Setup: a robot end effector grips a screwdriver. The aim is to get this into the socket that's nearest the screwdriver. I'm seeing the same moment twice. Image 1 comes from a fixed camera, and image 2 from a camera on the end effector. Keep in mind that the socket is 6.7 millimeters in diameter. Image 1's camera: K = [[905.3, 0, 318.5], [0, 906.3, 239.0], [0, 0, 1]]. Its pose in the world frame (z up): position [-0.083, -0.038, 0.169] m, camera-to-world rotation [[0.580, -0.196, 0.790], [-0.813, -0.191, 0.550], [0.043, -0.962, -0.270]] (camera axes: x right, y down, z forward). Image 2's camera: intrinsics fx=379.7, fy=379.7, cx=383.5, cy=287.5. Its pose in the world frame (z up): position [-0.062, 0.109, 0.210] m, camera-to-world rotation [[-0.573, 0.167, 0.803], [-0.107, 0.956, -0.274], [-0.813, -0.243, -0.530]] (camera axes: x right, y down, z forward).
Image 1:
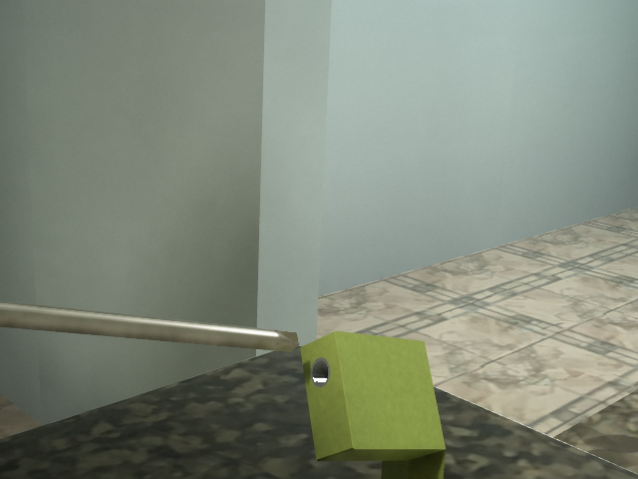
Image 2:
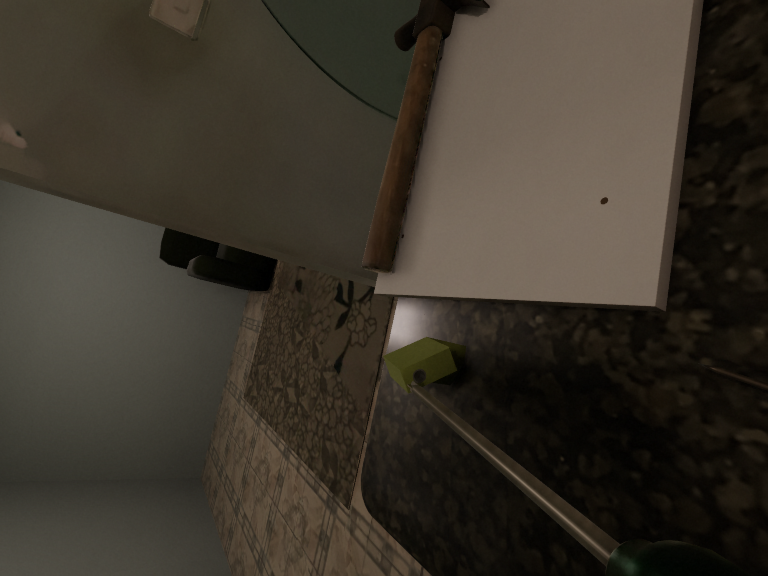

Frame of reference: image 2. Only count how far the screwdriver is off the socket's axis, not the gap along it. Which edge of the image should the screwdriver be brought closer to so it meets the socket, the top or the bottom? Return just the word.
top

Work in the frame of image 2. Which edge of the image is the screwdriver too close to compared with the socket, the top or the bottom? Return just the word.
bottom

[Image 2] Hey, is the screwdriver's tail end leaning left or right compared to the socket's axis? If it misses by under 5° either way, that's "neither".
neither

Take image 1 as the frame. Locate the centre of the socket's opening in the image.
(320, 372)

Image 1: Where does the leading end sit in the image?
(296, 342)

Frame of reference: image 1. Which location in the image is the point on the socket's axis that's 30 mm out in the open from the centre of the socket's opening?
(234, 366)

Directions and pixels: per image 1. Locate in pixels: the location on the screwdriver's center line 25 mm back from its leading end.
(224, 335)

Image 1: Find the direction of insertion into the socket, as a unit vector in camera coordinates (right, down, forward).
[0.75, 0.15, 0.65]

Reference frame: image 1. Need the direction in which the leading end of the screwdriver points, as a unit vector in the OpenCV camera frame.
[0.74, 0.15, 0.66]

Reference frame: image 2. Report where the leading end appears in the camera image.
(411, 385)

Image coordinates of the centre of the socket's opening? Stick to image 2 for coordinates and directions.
(419, 376)

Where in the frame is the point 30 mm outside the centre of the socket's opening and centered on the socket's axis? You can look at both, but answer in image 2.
(440, 391)

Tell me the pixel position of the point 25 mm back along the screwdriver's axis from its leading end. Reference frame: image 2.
(427, 399)

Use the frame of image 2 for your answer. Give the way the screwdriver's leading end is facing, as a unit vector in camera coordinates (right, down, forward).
[-0.26, -0.03, 0.96]

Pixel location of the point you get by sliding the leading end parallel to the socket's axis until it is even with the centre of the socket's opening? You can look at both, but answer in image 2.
(406, 381)

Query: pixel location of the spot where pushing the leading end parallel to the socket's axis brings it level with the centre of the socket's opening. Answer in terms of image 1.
(316, 344)

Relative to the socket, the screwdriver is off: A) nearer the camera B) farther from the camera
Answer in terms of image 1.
B

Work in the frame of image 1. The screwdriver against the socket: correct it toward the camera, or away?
toward the camera
